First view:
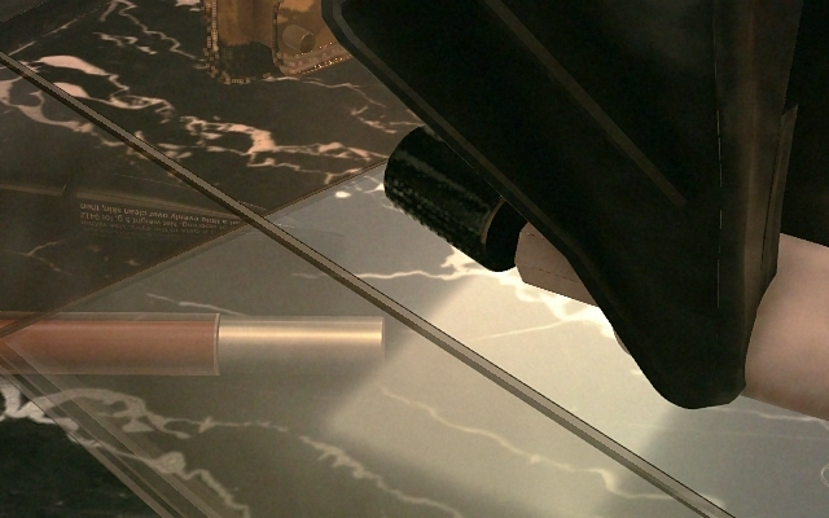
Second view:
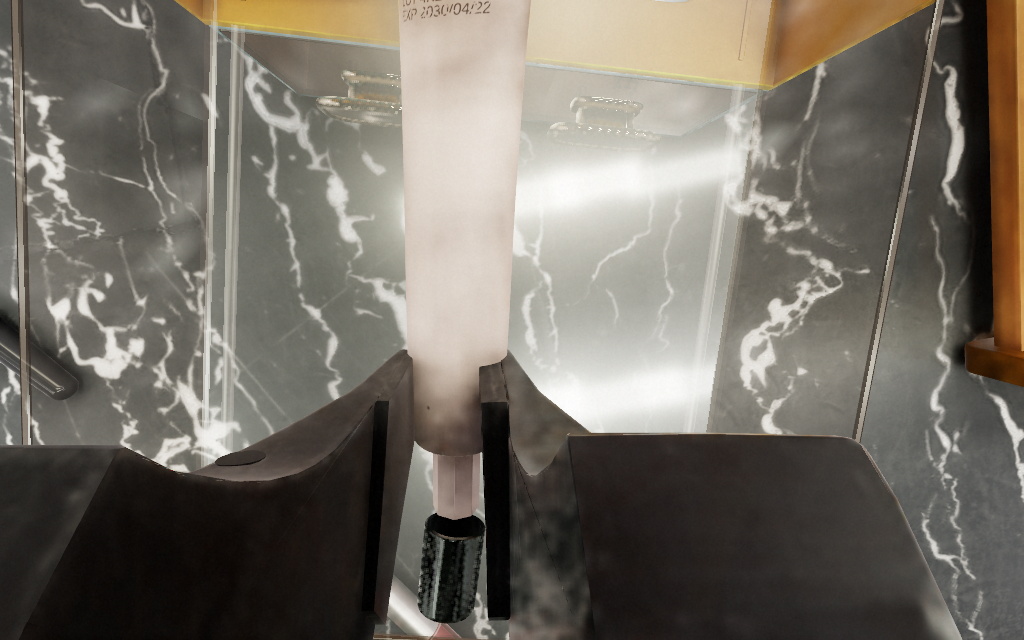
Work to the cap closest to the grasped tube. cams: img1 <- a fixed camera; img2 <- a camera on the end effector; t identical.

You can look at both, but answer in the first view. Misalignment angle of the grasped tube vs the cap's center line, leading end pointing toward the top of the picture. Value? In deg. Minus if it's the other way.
-12
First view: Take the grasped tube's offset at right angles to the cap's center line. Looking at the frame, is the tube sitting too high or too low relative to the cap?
Too low
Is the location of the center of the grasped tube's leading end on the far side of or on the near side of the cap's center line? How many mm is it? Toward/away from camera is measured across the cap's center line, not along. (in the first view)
far side, 1.4 mm
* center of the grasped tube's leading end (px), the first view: x=539, y=246
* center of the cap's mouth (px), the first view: x=516, y=226
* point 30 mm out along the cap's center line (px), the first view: x=654, y=309
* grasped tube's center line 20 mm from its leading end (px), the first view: x=639, y=277
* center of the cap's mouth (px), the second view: x=455, y=524
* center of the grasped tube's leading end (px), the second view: x=456, y=505
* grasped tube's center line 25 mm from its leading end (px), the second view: x=456, y=427
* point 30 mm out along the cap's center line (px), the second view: x=467, y=423
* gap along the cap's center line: 5.0 mm
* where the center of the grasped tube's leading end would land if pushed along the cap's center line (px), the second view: x=454, y=521
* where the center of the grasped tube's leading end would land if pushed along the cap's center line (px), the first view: x=518, y=233
